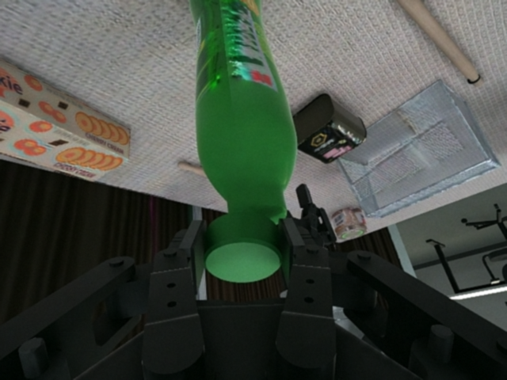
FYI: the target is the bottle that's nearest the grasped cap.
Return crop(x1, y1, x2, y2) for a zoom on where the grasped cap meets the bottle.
crop(140, 140, 330, 330)
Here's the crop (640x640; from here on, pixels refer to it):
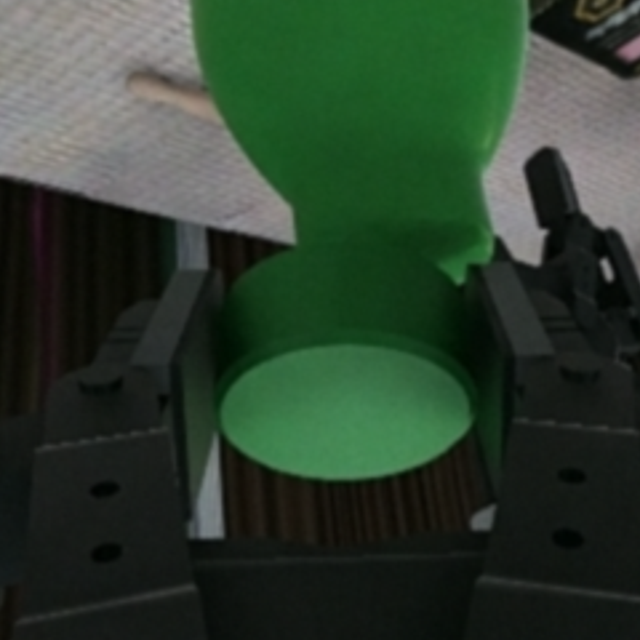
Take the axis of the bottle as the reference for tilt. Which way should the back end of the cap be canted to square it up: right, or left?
It should be canted right.
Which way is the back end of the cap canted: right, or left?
It's canted left.
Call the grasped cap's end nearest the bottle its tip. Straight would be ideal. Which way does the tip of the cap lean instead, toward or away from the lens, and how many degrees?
Away from the lens, 17°
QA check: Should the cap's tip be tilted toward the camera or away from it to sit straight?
The tip should be tilted 17° toward the camera.
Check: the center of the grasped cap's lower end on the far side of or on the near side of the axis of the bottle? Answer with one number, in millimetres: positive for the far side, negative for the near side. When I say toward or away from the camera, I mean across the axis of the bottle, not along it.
-3.9
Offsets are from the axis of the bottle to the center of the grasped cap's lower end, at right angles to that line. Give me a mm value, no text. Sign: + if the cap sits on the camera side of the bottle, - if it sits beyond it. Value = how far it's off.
3.9
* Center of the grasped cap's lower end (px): (344, 323)
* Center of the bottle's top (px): (398, 267)
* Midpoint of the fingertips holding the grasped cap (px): (345, 336)
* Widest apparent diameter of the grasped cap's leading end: 247 px
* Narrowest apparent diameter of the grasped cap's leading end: 150 px
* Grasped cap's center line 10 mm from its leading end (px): (345, 375)
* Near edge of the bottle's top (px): (395, 226)
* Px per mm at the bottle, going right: 5.9
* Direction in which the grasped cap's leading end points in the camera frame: [-0.03, -0.70, 0.72]
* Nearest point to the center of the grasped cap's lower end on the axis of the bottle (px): (407, 322)
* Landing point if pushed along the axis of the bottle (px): (338, 266)
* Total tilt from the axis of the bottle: 18°
